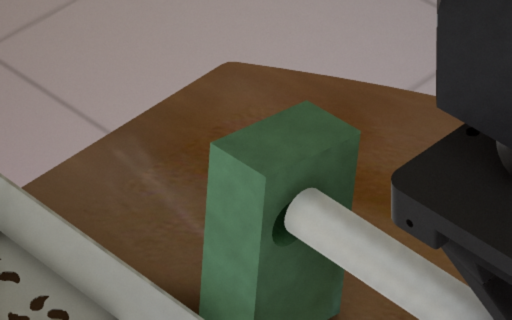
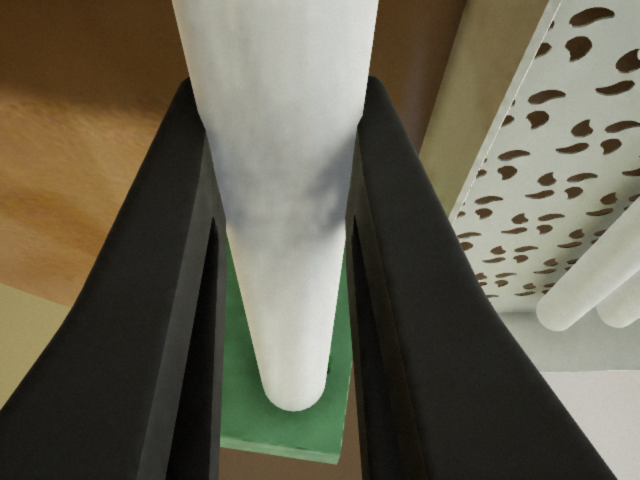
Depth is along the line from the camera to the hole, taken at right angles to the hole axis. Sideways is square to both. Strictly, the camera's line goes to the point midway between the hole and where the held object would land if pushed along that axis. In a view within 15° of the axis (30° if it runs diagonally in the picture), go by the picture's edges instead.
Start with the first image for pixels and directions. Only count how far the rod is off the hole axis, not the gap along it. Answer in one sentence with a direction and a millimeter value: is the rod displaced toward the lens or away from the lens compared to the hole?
It is displaced 4.3 mm toward the lens.
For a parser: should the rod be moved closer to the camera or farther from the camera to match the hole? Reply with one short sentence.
It should be moved farther from the camera.
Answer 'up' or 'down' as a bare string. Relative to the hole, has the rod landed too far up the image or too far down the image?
up
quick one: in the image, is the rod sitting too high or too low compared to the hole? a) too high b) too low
a
